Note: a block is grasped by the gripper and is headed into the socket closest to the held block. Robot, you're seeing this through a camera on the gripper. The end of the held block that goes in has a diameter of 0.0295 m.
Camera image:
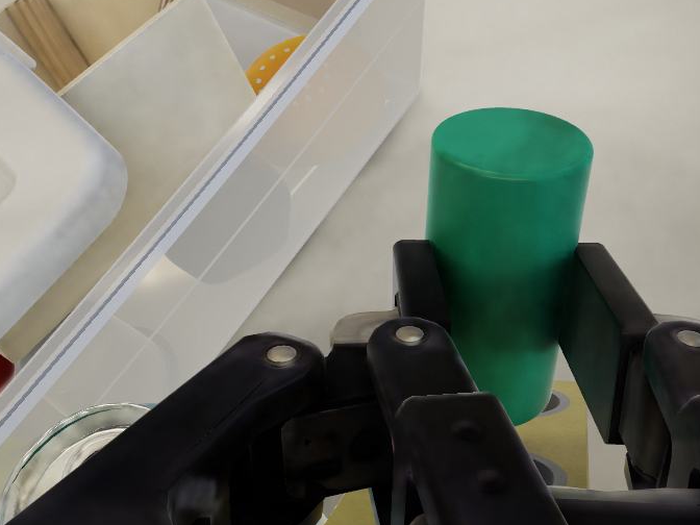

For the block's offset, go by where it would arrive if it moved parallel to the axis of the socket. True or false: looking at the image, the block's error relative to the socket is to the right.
True

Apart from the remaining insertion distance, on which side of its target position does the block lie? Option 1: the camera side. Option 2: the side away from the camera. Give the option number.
2

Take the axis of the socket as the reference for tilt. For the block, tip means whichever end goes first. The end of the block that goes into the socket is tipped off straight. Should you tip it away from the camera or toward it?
toward

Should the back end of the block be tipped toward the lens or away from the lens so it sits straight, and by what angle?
Away from the lens, 27.0°

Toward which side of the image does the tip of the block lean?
Left
